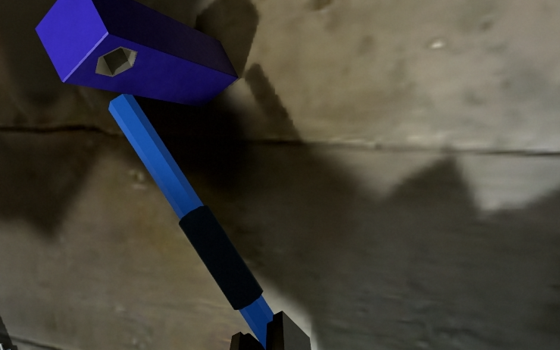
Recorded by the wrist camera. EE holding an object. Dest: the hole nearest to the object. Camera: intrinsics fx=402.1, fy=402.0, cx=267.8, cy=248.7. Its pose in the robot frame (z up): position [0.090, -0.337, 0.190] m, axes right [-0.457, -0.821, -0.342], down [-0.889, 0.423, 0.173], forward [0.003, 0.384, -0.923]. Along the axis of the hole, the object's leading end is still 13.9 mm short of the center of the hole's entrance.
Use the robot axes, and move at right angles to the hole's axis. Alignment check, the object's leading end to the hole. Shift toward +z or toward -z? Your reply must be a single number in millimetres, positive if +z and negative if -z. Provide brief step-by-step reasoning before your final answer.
Move to the right ≈ 4.9 mm, along [0.00, -0.86, -0.51]
Move away from the viewer ≈ 1.7 mm, along [0.00, 0.51, -0.86]
z: 4.9 × -0.51 + 1.7 × -0.86 = -4.0 mm
So: -4.0
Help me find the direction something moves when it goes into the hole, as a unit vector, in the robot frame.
[1.00, 0.00, 0.00]
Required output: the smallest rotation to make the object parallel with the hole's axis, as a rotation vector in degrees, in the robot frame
[0, 4, -4]
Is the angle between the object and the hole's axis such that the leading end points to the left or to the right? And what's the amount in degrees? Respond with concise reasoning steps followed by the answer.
Leading end at (120, 102)
50 mm back along its center line: (201, 227)
If it were straight, that would be at (188, 233)
The difference has a component of 14.9 px to the right
At about 2.98 px/mm, that's 14.9 / 2.98 = 5.0 mm
Its tail end leans asin(5.0 / 50) = 6° that way, so its leading end points to the left
So: 6 deg left
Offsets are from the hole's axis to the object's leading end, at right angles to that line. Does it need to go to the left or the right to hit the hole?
right
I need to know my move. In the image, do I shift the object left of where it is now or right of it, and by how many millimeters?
Right of it, 4.9 mm
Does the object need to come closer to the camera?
No.
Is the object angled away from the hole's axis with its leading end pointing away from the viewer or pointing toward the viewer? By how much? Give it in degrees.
1 deg toward
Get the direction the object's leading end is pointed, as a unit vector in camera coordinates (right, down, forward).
[-0.54, -0.84, -0.04]
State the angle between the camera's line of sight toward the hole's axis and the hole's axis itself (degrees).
60
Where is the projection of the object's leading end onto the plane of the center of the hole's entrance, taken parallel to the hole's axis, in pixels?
(101, 65)
